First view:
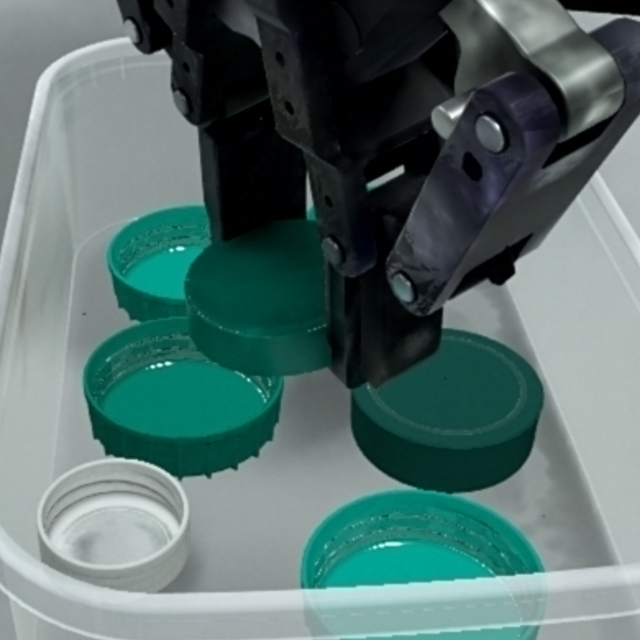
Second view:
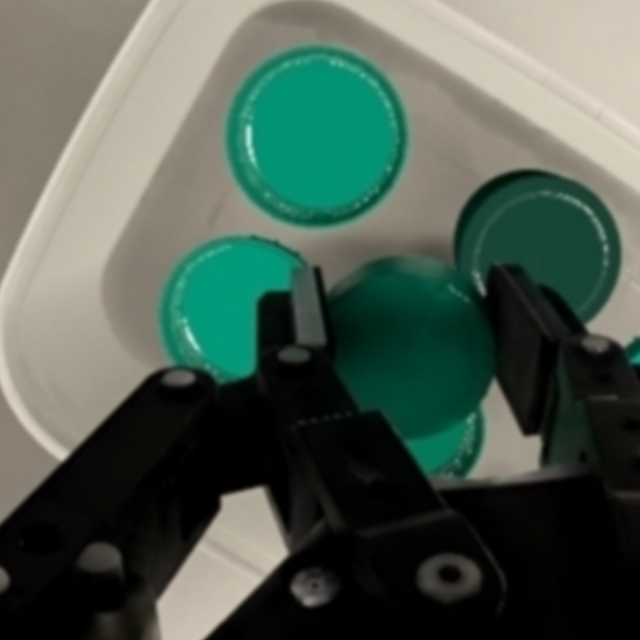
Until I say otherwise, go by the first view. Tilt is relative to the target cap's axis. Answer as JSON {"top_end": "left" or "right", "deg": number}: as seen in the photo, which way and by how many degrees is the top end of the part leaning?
{"top_end": "left", "deg": 7}
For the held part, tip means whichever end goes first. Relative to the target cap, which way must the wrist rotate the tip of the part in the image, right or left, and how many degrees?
Left, 7 degrees
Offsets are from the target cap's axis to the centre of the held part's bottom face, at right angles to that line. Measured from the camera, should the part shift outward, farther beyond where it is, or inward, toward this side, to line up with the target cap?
Inward
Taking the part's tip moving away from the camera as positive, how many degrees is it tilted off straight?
3°
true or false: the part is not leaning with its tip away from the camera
false
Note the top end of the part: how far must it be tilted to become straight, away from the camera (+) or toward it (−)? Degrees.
3°
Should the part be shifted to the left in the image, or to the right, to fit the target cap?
It should be shifted to the left.
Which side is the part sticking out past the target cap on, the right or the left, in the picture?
right
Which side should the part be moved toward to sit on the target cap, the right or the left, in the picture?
left
